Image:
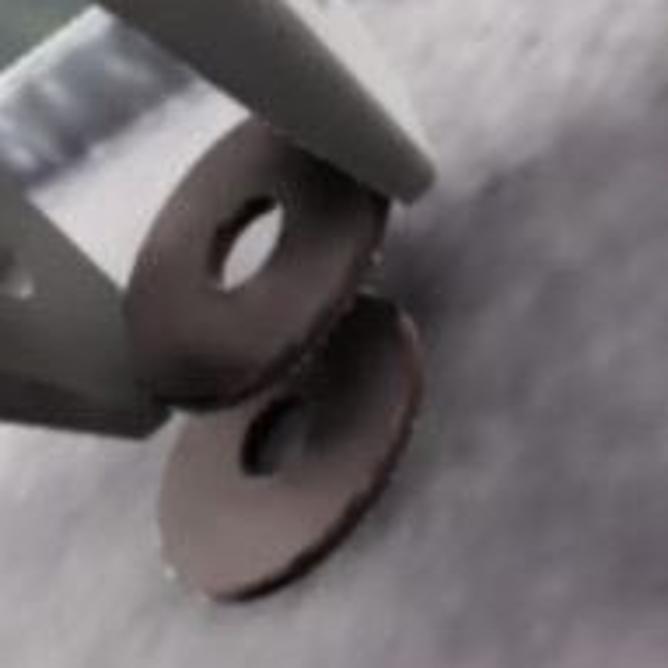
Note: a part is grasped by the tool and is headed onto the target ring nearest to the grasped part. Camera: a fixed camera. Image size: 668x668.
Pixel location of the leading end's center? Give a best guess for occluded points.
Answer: [260, 255]
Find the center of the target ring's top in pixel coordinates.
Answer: [275, 434]
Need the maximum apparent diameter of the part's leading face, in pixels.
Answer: 356
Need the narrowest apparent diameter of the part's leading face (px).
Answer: 194
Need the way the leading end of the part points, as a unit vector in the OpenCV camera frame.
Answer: [0.64, 0.47, 0.60]
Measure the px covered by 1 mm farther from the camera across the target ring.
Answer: 6.4
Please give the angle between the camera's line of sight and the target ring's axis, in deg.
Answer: 58
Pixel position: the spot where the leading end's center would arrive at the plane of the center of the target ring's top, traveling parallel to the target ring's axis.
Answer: [341, 318]
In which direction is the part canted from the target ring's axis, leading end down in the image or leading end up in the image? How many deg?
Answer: 3° up
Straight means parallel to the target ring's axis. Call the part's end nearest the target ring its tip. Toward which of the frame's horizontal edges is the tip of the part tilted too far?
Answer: Toward the top edge
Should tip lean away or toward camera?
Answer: toward
